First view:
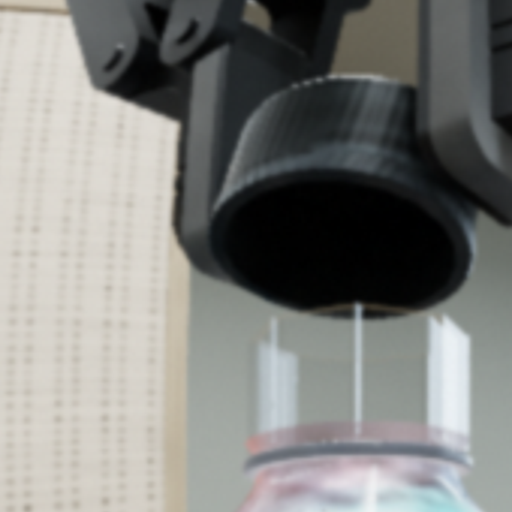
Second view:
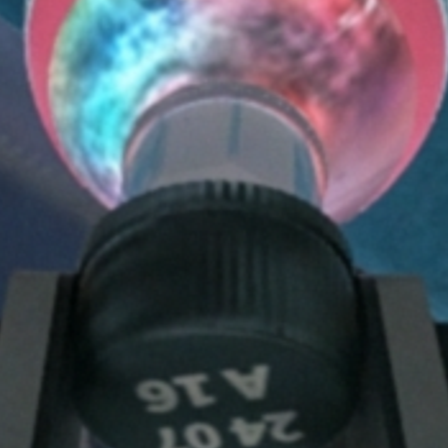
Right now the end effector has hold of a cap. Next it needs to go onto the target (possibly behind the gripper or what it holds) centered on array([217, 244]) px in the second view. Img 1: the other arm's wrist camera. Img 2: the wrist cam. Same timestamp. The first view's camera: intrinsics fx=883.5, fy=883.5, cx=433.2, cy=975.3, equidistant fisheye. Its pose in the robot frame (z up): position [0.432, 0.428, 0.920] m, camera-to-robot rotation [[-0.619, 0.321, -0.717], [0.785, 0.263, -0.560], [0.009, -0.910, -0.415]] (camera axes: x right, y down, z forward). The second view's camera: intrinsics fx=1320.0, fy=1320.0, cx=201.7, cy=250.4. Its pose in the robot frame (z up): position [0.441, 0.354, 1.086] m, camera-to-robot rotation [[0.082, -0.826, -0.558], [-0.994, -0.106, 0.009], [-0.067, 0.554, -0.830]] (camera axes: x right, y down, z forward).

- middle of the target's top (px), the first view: (357, 335)
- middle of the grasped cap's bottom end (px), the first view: (339, 252)
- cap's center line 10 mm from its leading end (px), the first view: (352, 195)
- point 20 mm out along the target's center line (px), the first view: (360, 194)
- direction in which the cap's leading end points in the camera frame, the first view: [-0.12, 0.98, 0.14]
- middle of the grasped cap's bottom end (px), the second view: (215, 271)
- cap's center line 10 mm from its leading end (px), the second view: (216, 343)
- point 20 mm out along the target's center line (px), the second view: (206, 346)
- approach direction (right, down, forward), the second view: [0.07, -0.55, 0.83]
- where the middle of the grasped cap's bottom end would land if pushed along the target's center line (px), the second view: (220, 221)
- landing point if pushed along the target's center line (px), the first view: (337, 330)
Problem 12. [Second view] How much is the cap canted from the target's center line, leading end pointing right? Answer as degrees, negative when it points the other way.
-5
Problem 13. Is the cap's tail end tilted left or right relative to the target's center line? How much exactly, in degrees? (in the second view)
5° right
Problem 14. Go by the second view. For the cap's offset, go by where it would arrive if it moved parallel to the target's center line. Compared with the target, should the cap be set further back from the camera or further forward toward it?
Further back
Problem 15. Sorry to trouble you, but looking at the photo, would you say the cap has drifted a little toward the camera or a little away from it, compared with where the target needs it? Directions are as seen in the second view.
toward
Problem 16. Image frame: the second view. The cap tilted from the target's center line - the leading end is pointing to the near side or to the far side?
near side
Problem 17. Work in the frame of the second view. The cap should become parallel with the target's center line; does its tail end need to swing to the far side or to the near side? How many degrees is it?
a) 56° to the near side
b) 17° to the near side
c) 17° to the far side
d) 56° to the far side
b
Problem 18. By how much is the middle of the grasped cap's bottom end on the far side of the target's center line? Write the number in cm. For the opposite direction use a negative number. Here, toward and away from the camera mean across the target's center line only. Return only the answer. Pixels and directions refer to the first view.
-0.24
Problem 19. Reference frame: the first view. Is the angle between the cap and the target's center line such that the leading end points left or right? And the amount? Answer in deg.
8° left
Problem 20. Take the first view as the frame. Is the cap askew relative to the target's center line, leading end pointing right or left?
left
